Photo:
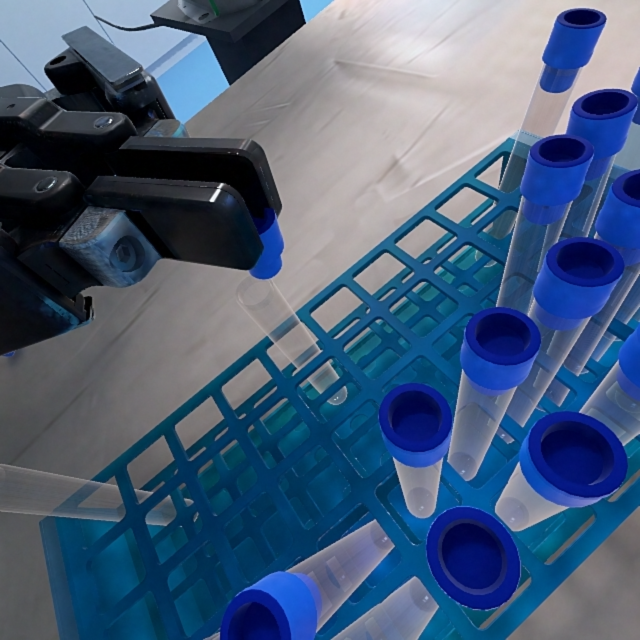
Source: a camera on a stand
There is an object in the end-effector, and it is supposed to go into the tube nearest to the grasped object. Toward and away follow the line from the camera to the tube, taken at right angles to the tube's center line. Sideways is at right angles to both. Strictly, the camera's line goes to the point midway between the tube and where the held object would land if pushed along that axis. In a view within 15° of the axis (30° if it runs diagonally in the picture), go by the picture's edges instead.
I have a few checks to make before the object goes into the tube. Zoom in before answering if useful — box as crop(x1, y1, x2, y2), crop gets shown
crop(210, 200, 330, 320)
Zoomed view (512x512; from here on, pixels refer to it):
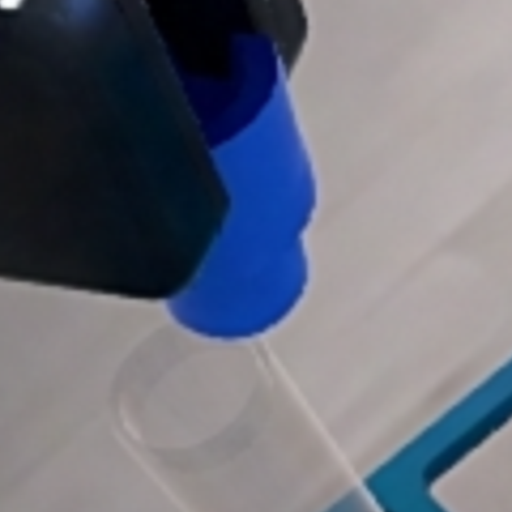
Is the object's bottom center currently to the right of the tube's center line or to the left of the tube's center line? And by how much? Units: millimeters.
7 mm right
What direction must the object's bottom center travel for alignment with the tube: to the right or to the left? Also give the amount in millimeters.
7 mm left
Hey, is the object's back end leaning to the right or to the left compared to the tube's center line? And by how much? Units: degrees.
10.2 degrees right
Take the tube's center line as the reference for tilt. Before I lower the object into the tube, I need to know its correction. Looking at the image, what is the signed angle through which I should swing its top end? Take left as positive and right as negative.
10.2°
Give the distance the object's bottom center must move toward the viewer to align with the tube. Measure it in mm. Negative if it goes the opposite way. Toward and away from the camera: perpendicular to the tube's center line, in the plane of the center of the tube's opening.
3
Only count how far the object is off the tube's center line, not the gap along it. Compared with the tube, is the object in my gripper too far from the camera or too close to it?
It's too far from the camera.
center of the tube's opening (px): [187, 385]
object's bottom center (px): [238, 287]
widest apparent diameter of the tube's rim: 149 px
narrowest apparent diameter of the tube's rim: 108 px
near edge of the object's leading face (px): [273, 334]
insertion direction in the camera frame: [0.29, 0.47, 0.83]
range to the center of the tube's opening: 10.8 cm
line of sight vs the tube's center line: 43.2 degrees
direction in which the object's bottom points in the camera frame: [0.09, 0.51, 0.85]
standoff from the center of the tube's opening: 2 mm
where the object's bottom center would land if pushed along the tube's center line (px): [248, 301]
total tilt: 11.4 degrees
